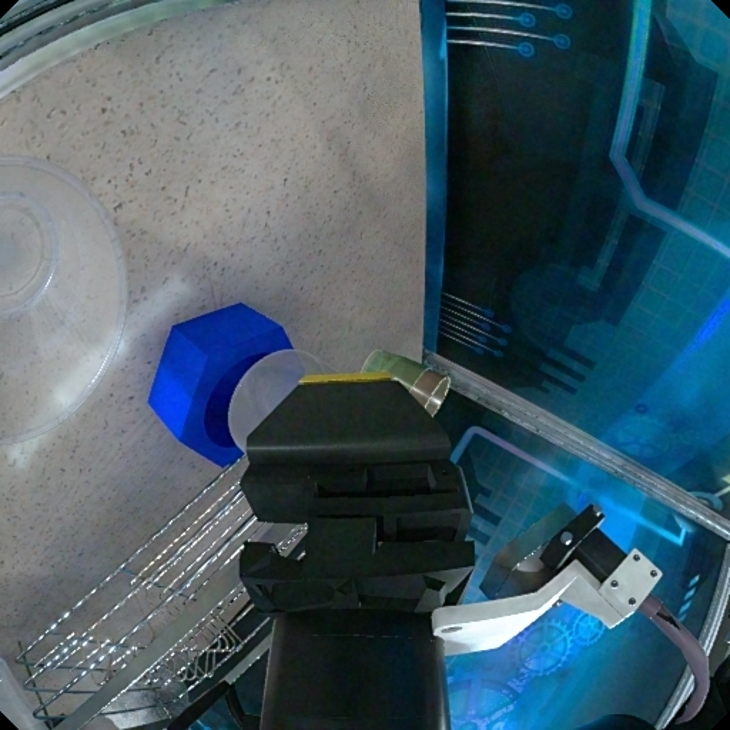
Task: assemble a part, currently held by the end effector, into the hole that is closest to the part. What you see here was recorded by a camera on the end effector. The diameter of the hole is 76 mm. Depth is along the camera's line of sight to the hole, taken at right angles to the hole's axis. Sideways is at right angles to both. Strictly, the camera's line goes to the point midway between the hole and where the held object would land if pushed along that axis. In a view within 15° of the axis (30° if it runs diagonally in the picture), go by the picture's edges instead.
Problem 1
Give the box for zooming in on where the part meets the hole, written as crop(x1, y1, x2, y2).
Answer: crop(140, 260, 420, 540)
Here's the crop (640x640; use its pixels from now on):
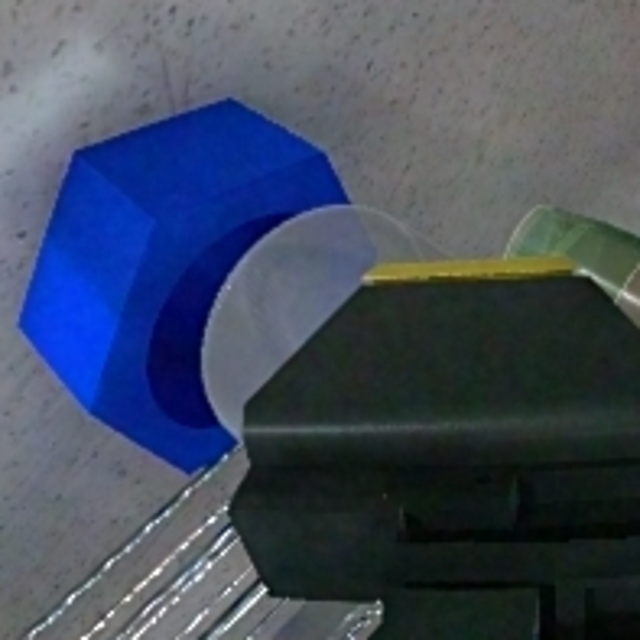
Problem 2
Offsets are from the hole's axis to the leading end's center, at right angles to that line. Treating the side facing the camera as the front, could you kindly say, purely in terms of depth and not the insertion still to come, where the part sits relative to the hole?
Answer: In front of it
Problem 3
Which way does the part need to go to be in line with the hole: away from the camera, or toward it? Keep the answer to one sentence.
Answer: It needs to go away from the camera.
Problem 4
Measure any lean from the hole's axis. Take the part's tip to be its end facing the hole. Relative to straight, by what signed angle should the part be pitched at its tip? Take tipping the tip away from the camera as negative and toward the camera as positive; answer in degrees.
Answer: +15°
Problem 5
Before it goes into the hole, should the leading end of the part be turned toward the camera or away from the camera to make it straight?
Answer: toward
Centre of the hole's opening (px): (249, 325)
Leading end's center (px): (324, 334)
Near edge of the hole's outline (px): (182, 274)
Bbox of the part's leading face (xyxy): [201, 203, 428, 451]
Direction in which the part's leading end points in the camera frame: [-0.70, -0.33, 0.63]
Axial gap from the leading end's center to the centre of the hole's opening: 31.9 mm
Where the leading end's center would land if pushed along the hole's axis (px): (250, 278)
